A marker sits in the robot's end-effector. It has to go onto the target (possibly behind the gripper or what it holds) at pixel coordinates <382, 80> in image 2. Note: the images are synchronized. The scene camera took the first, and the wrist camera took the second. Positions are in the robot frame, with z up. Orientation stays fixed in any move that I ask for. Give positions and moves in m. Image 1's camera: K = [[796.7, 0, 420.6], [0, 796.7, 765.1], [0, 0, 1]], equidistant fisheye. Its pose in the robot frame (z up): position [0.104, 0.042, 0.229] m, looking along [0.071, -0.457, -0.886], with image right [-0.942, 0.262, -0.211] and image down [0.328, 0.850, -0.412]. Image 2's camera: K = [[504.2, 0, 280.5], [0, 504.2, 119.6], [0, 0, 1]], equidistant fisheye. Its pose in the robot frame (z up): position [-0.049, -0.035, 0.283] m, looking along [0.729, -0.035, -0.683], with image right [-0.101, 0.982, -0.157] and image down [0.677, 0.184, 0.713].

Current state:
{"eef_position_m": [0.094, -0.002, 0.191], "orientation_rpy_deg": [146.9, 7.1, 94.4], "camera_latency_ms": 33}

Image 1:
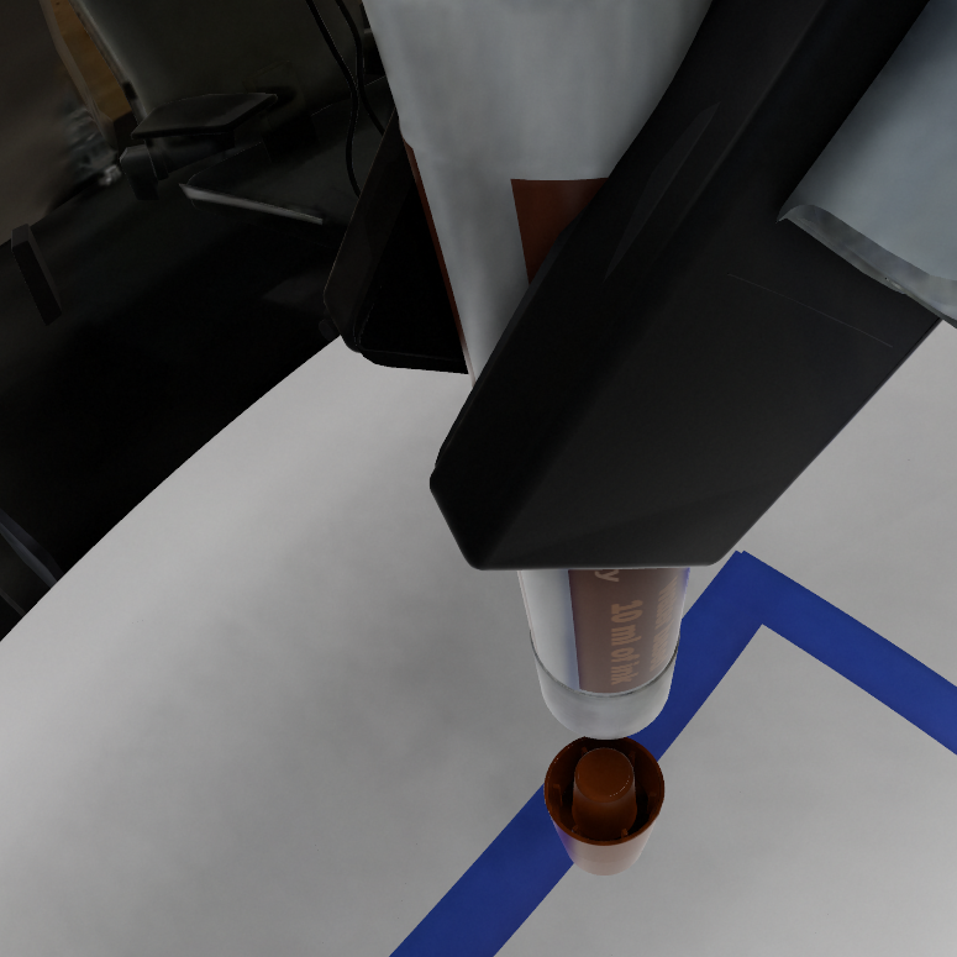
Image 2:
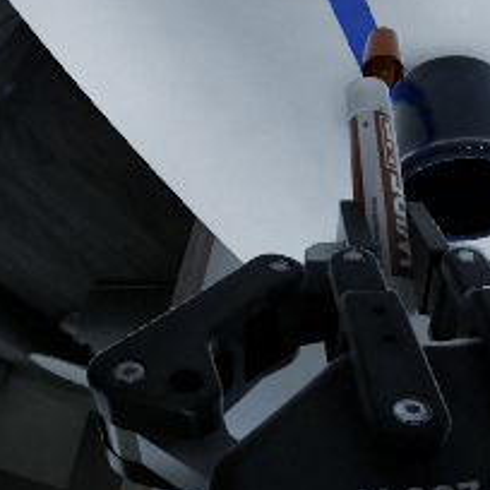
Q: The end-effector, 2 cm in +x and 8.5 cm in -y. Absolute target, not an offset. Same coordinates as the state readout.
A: [0.114, -0.087, 0.191]

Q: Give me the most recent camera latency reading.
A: 33 ms
